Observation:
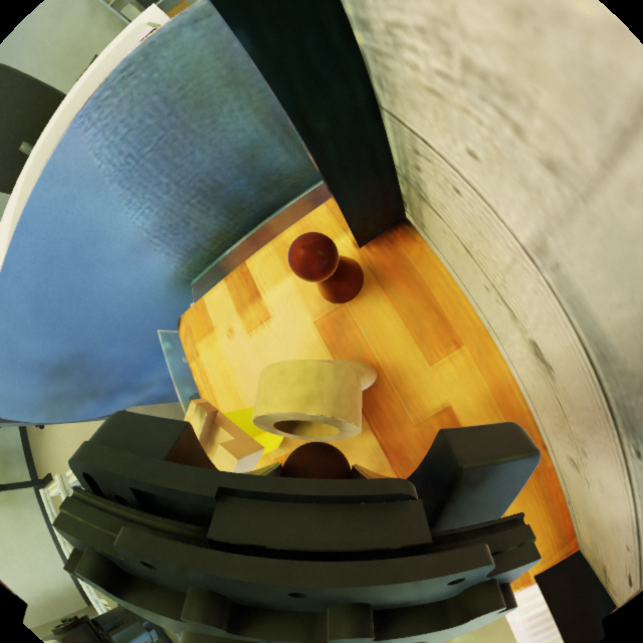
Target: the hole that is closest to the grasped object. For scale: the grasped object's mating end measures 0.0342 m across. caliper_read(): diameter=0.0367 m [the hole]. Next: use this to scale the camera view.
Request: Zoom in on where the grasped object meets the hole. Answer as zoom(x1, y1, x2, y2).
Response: zoom(250, 350, 430, 530)
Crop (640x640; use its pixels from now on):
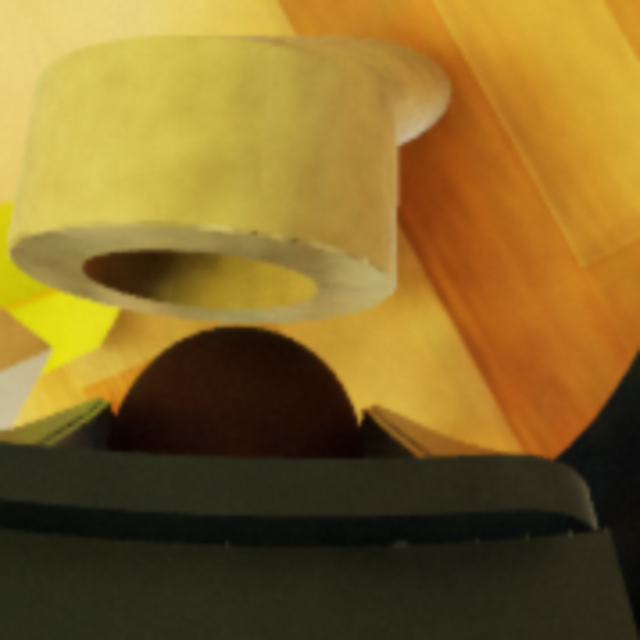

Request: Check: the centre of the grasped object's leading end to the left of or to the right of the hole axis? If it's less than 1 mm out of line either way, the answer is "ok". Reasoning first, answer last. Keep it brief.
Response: Leading end at (247, 328), hole at (199, 282)
Gap along the axis ≈ 5.9 mm
Pushed straight in, it lands at (250, 292)
Its miss has a component of 51.6 px to the right
Scale that way ≈ 6.38 px/mm
Offset = 51.6 / 6.38 = 8.1 mm
So: Right

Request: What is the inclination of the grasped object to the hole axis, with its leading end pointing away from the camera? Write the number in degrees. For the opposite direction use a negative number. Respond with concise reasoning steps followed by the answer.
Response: If it were straight, the grasped object would be seen about 79° from end-on
It's seen about 79° from end-on
Its rear end leans 79 - 79 = 0°
So: 0
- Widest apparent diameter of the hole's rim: 237 px
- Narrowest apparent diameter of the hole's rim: 55 px
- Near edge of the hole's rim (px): (199, 252)
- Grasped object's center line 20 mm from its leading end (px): (236, 451)
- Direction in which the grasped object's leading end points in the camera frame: [0.08, -0.82, 0.57]
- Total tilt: 1°
